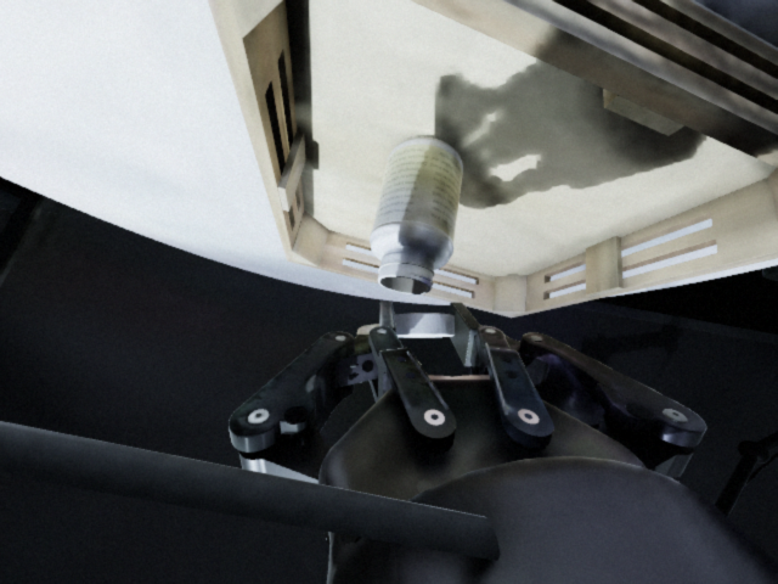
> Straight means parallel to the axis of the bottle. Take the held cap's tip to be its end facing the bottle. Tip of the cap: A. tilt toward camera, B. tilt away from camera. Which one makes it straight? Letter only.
B
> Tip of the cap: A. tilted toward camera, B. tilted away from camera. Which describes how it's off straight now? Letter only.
A
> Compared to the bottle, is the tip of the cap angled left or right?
Left.
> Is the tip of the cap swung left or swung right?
It's swung left.
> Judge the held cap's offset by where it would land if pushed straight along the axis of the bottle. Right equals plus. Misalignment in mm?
13.5 mm
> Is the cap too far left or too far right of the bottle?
right
